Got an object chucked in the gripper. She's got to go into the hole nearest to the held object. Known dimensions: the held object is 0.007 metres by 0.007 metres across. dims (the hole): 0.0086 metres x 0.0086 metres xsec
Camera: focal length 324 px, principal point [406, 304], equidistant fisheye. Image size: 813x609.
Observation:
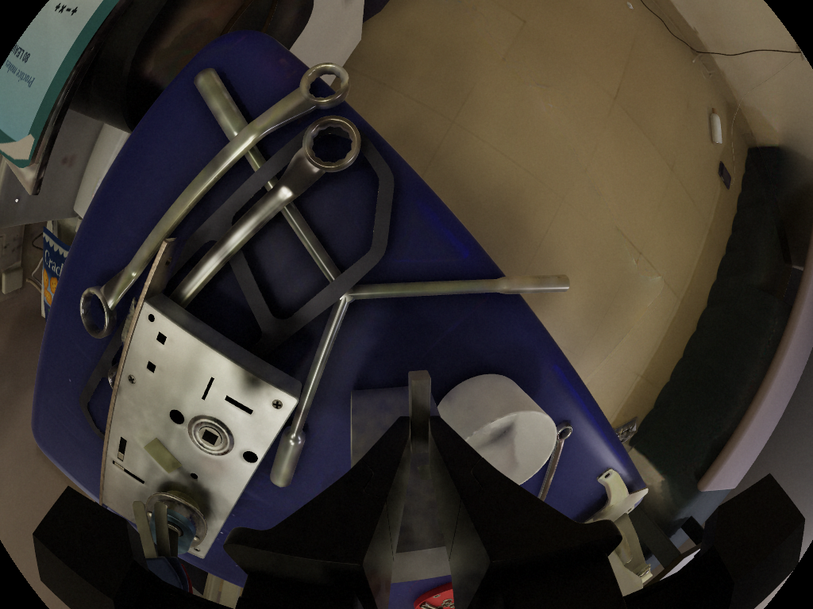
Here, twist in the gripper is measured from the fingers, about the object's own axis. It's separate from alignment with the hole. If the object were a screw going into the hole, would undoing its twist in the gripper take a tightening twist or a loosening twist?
It would take a tightening twist of 9.0 degrees.

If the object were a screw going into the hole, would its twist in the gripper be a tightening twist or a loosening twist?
It would be a loosening twist of 9.0 degrees.

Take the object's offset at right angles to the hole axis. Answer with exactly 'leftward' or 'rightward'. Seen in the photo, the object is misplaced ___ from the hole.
leftward

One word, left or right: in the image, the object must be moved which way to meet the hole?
right

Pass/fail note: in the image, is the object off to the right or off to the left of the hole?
Off to the left

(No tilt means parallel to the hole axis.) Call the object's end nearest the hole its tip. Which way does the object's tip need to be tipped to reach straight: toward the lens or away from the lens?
Away from the lens, by 4.3°.
